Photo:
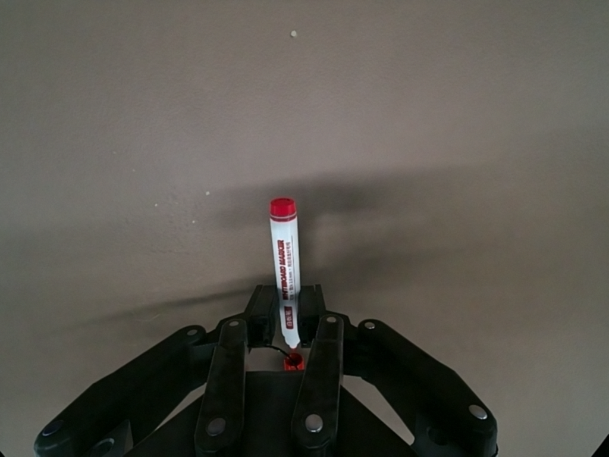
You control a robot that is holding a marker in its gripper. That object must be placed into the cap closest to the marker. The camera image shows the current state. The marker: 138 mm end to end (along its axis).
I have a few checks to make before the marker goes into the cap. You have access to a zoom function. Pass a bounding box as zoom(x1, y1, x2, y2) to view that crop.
zoom(240, 290, 340, 390)
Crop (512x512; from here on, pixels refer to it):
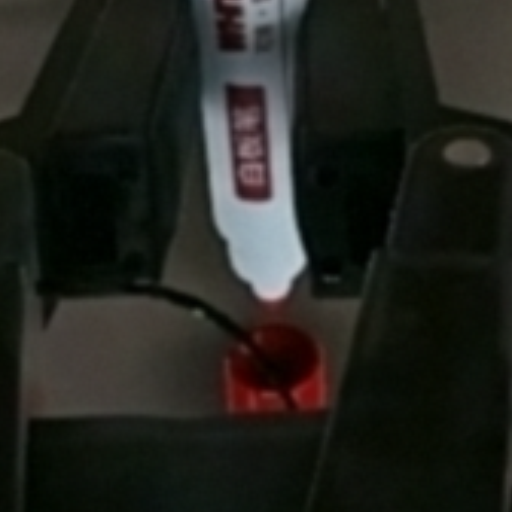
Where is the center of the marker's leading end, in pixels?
(273, 304)
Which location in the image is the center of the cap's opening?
(274, 357)
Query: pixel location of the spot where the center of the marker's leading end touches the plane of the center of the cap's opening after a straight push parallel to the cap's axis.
(275, 363)
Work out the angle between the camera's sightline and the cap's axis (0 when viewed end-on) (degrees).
48°
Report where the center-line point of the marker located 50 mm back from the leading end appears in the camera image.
(257, 92)
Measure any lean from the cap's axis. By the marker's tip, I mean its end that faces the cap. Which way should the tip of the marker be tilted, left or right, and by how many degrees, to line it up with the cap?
Left, 2 degrees
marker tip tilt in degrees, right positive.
2
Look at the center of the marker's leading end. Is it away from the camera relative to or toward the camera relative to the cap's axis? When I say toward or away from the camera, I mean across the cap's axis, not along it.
toward
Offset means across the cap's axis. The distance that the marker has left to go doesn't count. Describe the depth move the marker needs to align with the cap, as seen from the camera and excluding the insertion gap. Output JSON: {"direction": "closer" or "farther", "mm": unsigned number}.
{"direction": "farther", "mm": 2}
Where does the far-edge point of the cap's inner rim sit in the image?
(273, 327)
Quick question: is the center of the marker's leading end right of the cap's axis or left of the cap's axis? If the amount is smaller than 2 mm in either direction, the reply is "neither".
neither
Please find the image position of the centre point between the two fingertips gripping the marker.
(252, 41)
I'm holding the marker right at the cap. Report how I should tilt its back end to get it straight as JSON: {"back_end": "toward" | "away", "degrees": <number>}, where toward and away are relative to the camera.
{"back_end": "away", "degrees": 15}
